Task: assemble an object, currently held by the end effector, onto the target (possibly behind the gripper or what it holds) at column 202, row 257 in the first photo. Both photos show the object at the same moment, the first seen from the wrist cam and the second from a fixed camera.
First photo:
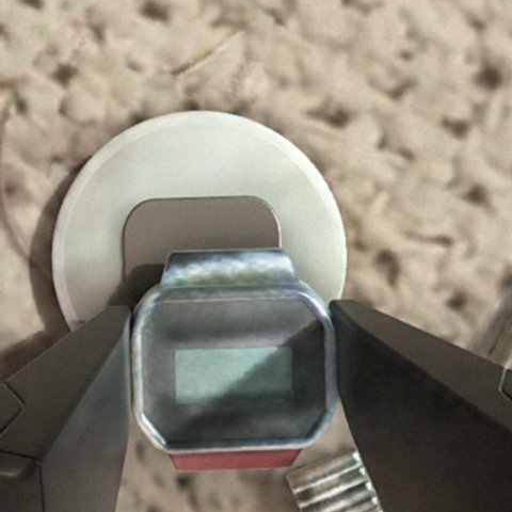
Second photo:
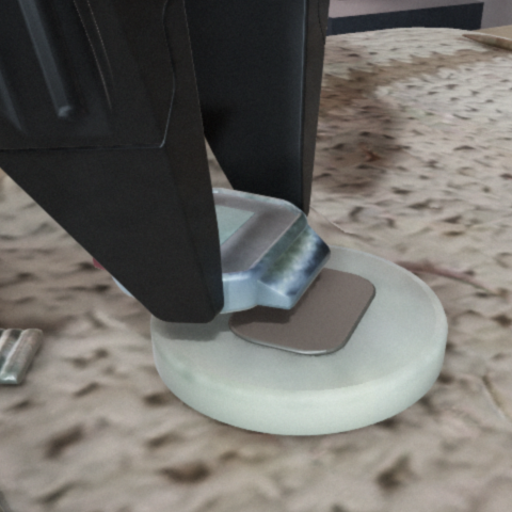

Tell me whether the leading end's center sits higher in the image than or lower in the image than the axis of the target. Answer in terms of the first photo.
lower

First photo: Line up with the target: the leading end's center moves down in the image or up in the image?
up

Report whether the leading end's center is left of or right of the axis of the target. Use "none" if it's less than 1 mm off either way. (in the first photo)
right

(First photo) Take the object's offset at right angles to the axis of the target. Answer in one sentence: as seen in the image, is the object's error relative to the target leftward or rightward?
Its error is rightward.

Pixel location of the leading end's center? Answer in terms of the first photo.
[229, 356]

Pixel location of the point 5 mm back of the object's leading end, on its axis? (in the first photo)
[232, 366]

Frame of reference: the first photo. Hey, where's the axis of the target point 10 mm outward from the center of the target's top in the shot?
[205, 267]

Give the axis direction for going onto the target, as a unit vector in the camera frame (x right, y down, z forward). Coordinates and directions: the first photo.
[0.01, -0.01, 1.00]

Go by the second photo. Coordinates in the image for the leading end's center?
[216, 263]

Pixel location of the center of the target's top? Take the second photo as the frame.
[306, 303]

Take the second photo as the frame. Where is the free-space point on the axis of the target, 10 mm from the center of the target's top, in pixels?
[307, 257]

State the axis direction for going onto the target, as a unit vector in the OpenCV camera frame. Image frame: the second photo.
[-0.10, 0.84, 0.53]

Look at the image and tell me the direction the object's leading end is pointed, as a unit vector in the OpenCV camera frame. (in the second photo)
[-0.09, 0.84, 0.53]

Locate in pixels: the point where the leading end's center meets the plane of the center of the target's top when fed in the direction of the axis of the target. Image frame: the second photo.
[217, 295]

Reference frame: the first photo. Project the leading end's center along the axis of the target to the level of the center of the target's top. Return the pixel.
[226, 343]

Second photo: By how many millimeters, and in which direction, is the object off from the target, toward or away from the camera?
3.1 mm away from the camera

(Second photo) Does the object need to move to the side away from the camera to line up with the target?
No
